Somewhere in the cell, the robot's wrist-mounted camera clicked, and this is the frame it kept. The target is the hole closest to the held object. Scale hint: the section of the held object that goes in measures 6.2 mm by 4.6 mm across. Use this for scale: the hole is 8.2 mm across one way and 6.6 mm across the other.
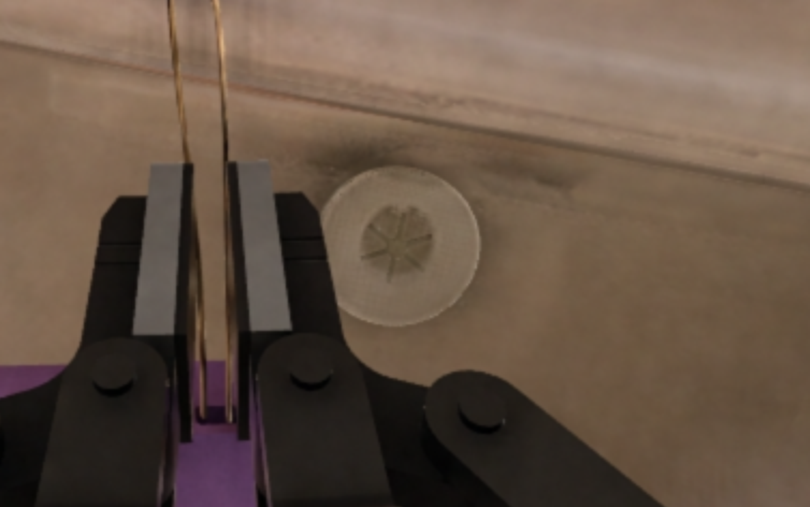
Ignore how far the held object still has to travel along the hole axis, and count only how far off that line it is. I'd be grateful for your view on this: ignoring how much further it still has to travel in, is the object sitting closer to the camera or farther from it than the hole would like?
closer

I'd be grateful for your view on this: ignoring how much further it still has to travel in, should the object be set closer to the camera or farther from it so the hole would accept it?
farther
